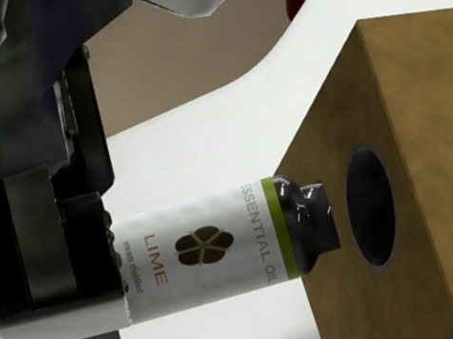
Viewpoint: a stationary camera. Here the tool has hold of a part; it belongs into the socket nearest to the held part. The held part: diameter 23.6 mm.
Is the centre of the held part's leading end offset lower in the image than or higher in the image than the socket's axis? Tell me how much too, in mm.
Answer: 0 mm
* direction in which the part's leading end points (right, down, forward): [0.96, -0.27, 0.00]
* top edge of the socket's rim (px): (362, 147)
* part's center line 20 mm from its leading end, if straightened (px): (248, 225)
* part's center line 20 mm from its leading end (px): (245, 238)
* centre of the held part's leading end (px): (331, 214)
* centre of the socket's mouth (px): (370, 206)
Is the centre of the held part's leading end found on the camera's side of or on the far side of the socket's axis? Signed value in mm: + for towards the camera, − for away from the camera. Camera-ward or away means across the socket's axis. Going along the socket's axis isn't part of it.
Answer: -1
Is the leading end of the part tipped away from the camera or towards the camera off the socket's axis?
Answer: towards
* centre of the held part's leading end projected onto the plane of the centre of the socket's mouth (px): (369, 208)
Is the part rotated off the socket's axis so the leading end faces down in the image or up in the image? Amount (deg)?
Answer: 7.8 deg up
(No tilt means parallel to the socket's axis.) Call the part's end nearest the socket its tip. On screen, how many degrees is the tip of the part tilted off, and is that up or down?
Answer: 7.8°, up
